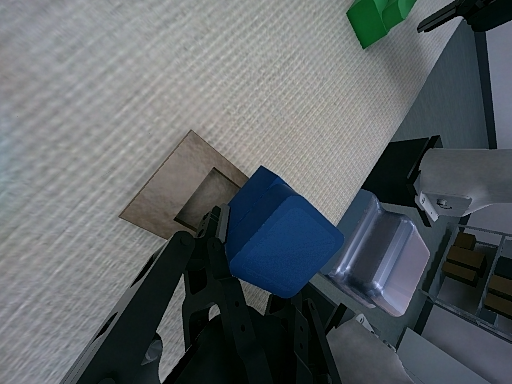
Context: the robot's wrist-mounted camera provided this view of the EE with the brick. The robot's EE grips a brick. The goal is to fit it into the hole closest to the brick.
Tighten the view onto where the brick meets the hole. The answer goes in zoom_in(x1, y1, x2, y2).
zoom_in(150, 110, 360, 320)
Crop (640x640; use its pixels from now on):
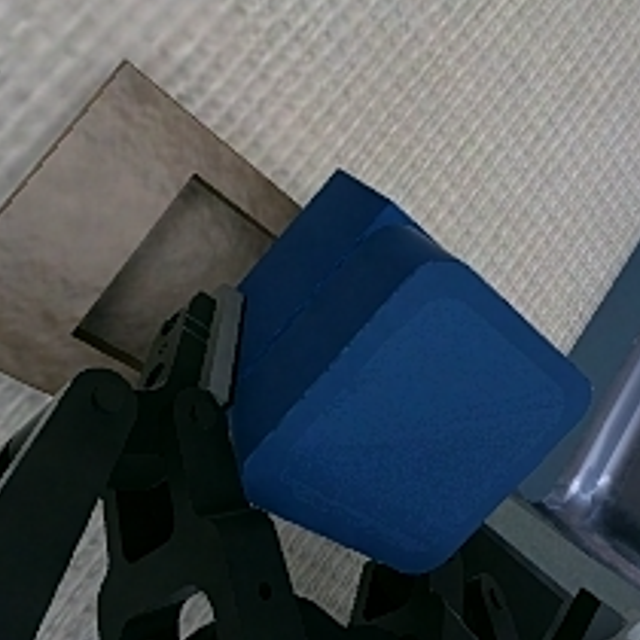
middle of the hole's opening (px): (214, 303)
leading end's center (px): (342, 309)
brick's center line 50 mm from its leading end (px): (414, 412)
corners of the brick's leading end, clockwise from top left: (338, 166), (471, 287), (346, 426), (195, 335)
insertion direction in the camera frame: [-0.44, -0.12, 0.89]
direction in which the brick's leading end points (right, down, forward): [-0.28, -0.33, 0.90]

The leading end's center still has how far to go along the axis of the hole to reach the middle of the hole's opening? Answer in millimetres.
Unclear at this size: about 33 to 52 mm. A closer look would help.
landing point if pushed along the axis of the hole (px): (297, 288)
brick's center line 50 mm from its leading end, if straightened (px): (451, 362)

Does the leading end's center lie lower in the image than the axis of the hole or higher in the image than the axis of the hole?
higher

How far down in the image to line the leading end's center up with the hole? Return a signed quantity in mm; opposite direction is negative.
2.4

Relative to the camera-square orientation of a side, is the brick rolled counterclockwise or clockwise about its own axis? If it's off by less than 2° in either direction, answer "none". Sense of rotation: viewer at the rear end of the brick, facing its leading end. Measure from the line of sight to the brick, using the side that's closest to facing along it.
counterclockwise

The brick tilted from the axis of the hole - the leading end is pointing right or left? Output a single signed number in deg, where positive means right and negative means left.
10

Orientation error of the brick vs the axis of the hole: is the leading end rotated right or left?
right

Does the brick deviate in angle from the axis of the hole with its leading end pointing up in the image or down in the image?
up
